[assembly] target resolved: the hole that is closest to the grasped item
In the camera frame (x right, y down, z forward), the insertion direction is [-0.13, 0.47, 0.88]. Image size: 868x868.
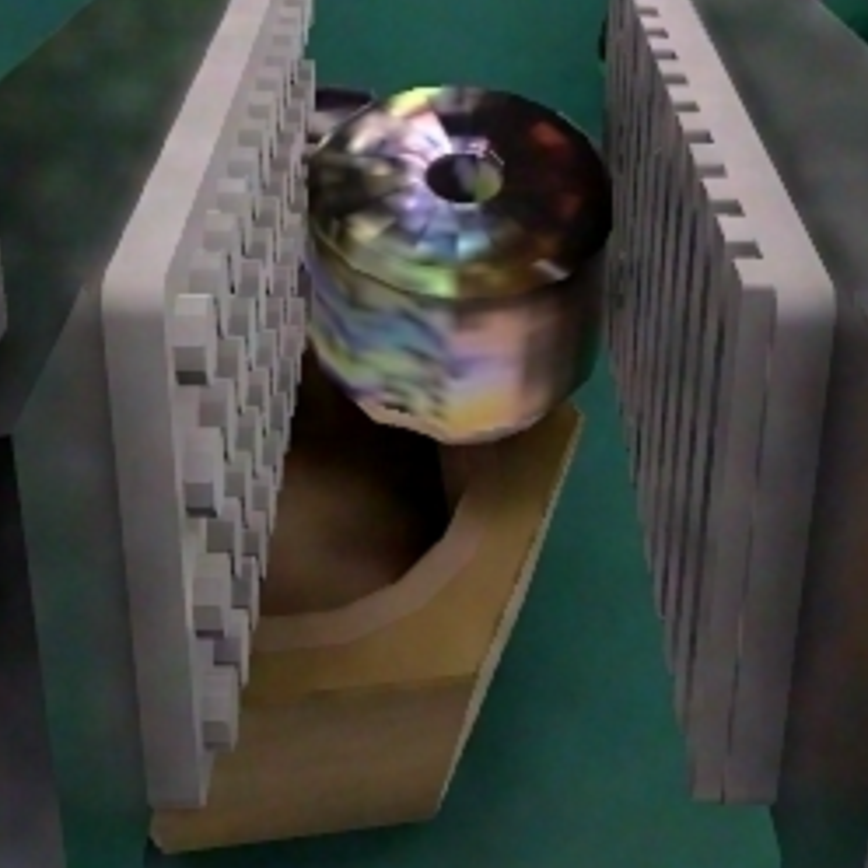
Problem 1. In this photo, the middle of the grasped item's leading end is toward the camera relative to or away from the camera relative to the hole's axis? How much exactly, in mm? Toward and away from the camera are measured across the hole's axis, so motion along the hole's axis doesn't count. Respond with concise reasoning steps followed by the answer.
Lower end at [453, 371], hole at [279, 438]
Gap along the axis ≈ 2.8 mm
Pushed straight in, it lands at [449, 392]
Its miss has a component of 64.2 px away from the camera
Scale that way ≈ 13.14 px/mm
Offset = 64.2 / 13.14 = 4.9 mm
Answer: 4.9 mm away
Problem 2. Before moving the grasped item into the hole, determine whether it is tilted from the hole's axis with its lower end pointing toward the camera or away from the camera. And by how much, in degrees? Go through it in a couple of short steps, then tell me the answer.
If it were straight, the grasped item would be seen about 31° from end-on
It's seen about 43° from end-on
Its upper end leans 43 - 31 = 12° away from the camera, so its lower end points toward the camera
Answer: 12° toward
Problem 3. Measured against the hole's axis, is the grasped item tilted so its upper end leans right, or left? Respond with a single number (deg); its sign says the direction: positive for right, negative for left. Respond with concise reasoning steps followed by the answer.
Lower end at [453, 371]
10 mm back along its center line: [459, 260]
If it were straight, that would be at [469, 287]
The difference has a component of 12.4 px left
At about 16.36 px/mm, that's 12.4 / 16.36 = 0.8 mm
Its upper end leans asin(0.8 / 10) = 5° that way, so its lower end points right
Answer: -5
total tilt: 13°
